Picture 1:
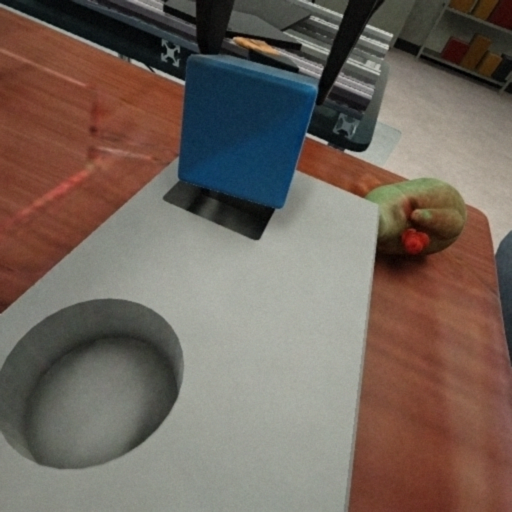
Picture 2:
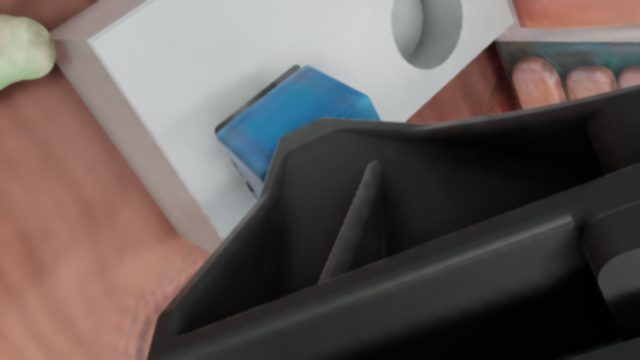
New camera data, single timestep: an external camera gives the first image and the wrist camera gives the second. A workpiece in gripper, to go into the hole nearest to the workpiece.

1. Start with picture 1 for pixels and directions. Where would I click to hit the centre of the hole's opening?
(229, 192)
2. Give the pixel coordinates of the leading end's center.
(241, 178)
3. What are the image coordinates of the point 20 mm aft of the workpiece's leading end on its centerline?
(254, 112)
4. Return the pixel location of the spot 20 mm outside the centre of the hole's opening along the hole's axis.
(242, 136)
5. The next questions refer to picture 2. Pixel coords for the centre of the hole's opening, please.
(283, 141)
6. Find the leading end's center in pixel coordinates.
(287, 140)
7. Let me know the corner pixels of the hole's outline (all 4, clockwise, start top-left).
(212, 129), (297, 62), (344, 152), (268, 219)
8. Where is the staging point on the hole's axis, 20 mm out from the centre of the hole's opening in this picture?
(325, 151)
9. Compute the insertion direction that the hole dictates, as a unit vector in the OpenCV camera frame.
[-0.59, -0.17, 0.79]
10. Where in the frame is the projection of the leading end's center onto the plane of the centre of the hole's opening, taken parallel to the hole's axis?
(275, 137)
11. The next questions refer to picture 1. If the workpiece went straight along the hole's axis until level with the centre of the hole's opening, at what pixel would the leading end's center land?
(237, 193)
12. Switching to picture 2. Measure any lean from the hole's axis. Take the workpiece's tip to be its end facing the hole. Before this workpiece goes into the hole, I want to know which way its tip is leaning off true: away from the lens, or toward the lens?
Away from the lens
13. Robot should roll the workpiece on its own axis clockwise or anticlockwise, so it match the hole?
clockwise
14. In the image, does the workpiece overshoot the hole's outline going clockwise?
No.
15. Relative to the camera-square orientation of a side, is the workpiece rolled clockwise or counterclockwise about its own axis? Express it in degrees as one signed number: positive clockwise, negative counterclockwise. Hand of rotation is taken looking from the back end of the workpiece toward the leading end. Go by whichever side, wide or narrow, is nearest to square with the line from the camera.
17
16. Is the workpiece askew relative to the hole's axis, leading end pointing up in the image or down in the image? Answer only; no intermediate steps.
Up
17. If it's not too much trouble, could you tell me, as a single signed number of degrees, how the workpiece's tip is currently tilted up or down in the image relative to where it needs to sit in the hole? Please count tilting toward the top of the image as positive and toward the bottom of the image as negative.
+13°
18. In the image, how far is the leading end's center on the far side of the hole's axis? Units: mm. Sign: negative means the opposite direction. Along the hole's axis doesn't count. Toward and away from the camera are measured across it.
-2.7
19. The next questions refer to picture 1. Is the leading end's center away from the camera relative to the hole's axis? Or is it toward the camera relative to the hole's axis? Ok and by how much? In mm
0.7 mm away
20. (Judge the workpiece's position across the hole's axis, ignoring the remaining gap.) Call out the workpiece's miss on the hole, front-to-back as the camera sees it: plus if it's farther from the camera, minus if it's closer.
+0.7 mm
